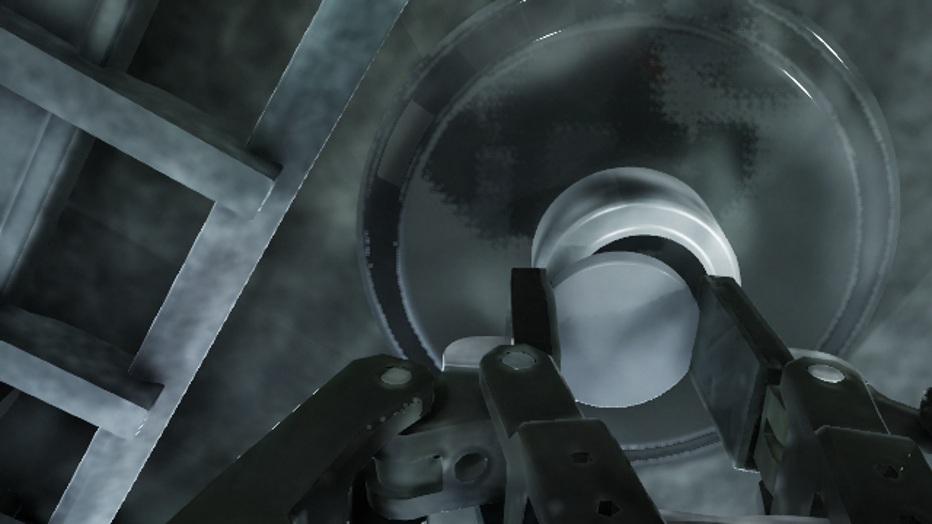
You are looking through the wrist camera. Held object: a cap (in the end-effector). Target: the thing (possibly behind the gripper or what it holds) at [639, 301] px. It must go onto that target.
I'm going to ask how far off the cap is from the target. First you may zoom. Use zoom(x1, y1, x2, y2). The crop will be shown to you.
zoom(470, 120, 820, 470)
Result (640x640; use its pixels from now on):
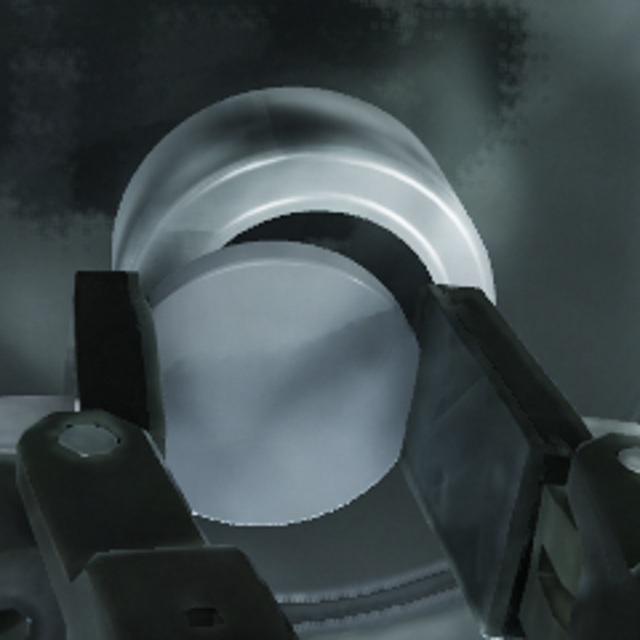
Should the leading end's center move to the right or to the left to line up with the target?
right
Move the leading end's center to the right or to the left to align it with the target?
right
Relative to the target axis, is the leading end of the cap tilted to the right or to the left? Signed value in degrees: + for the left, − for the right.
2
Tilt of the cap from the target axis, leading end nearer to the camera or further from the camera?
nearer
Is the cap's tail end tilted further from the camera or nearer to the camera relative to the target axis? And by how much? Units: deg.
3° further
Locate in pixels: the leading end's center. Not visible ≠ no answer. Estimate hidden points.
(261, 375)
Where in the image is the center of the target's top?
(308, 332)
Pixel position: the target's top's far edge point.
(340, 447)
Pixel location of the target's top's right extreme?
(446, 296)
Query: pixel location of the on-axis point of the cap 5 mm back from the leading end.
(268, 396)
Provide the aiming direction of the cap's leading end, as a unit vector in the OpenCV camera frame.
[0.02, -0.42, 0.91]
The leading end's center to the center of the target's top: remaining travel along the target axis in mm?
7.7 mm
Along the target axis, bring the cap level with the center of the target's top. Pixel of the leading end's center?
(254, 346)
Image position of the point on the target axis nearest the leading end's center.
(318, 360)
